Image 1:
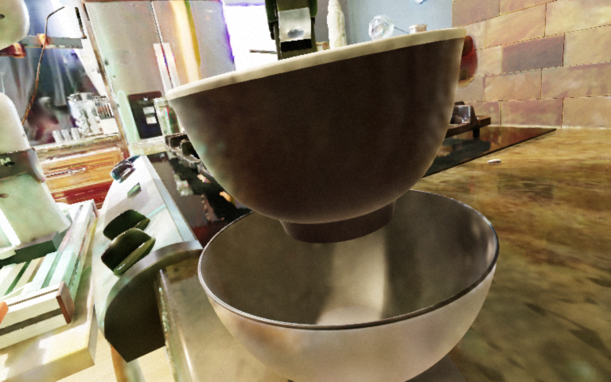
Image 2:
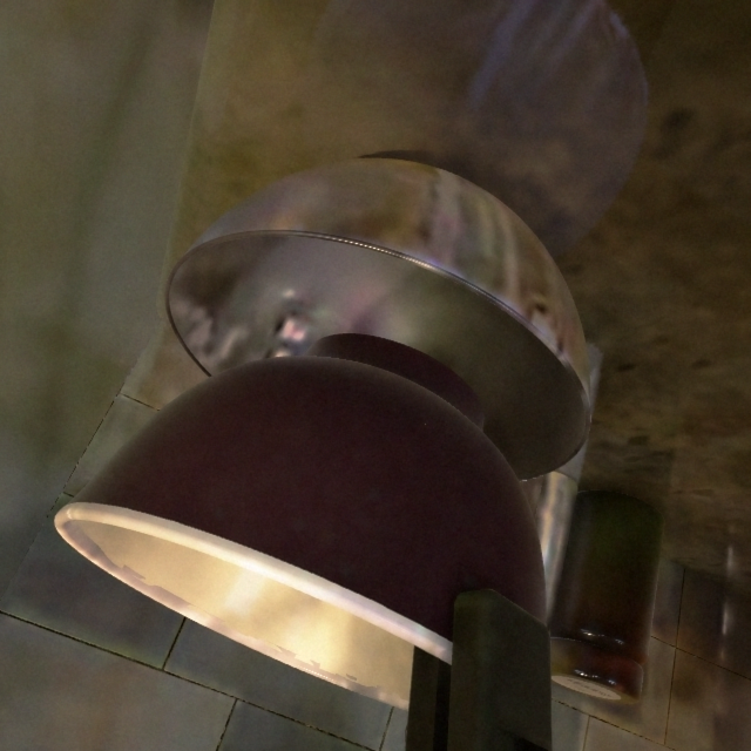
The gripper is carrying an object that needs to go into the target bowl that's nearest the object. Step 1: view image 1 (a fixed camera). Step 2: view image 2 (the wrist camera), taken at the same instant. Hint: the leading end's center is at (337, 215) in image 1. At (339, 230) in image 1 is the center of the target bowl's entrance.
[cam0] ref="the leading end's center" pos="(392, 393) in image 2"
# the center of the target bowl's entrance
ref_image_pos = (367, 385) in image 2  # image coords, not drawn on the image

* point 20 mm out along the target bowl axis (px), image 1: (333, 187)
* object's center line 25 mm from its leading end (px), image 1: (328, 164)
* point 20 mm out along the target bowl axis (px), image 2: (344, 447)
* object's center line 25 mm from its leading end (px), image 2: (358, 473)
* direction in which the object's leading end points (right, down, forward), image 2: [0.35, -0.80, 0.48]
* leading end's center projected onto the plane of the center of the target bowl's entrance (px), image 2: (395, 384)
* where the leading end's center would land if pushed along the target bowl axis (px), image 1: (338, 221)

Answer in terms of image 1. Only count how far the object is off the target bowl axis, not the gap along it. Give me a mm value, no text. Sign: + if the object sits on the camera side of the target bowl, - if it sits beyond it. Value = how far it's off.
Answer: -10

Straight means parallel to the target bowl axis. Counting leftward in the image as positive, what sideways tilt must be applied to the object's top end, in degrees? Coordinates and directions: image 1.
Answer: -3°

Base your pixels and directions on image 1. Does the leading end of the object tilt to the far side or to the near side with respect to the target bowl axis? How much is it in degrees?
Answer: 1° to the far side

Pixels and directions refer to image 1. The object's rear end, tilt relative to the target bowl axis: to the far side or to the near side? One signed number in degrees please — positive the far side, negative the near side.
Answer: -1
